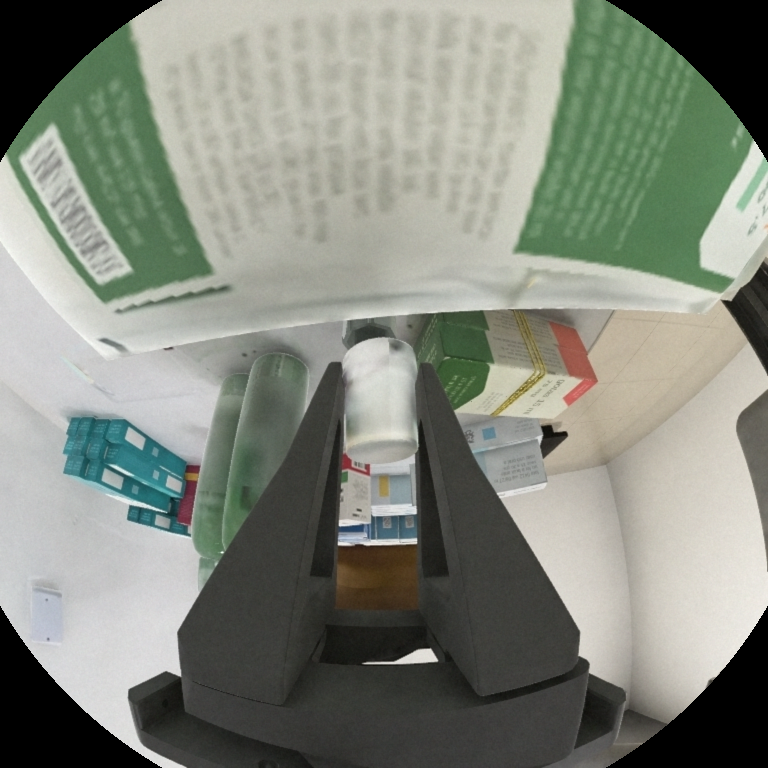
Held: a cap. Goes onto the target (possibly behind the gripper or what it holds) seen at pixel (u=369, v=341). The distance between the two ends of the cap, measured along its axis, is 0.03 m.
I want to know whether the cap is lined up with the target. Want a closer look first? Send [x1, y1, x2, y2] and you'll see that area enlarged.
[250, 280, 470, 500]
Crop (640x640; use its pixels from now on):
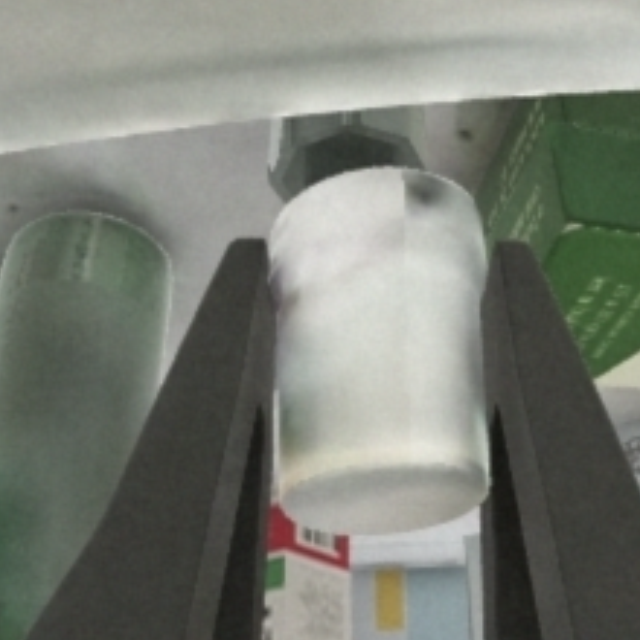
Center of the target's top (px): (348, 180)
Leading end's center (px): (374, 232)
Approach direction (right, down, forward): [-0.03, -0.83, 0.55]
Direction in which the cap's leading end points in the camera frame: [-0.03, -0.83, 0.56]
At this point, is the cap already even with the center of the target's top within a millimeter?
No
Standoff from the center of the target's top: 7 mm
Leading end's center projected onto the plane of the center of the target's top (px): (373, 180)
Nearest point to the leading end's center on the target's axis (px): (348, 231)
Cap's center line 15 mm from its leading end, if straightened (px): (377, 358)
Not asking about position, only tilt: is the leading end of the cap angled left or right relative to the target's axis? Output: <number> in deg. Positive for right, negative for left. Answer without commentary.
0
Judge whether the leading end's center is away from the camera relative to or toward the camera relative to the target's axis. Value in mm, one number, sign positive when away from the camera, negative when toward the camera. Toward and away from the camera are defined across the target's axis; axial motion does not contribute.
0
